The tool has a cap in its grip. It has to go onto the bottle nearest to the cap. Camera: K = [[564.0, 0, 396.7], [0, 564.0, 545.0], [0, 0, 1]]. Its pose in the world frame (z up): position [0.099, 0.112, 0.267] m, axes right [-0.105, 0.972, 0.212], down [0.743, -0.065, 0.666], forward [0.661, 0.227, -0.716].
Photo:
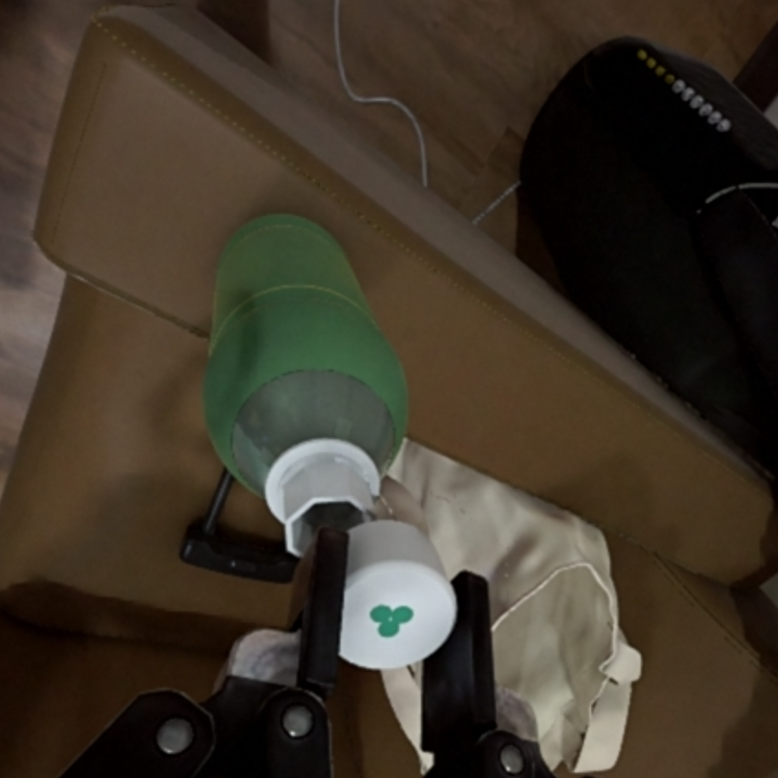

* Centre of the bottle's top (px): (331, 532)
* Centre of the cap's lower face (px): (380, 573)
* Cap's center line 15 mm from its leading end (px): (389, 611)
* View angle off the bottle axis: 41.4 degrees
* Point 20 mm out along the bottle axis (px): (342, 588)
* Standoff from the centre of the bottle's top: 14.0 mm
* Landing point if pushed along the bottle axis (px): (370, 536)
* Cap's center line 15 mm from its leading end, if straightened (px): (393, 619)

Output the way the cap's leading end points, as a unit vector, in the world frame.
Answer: [0.18, 0.07, -0.98]

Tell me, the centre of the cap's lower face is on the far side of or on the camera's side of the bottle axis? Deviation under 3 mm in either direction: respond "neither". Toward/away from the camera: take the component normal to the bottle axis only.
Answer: Far side

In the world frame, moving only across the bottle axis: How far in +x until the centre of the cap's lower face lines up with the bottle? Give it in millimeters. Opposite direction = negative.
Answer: -2.0

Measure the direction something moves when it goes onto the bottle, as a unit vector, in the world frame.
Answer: [0.00, 0.00, -1.00]

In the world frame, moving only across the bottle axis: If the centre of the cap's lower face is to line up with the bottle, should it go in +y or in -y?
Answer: -y

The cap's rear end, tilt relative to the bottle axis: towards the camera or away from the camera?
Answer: Towards
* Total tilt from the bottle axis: 11.1 degrees
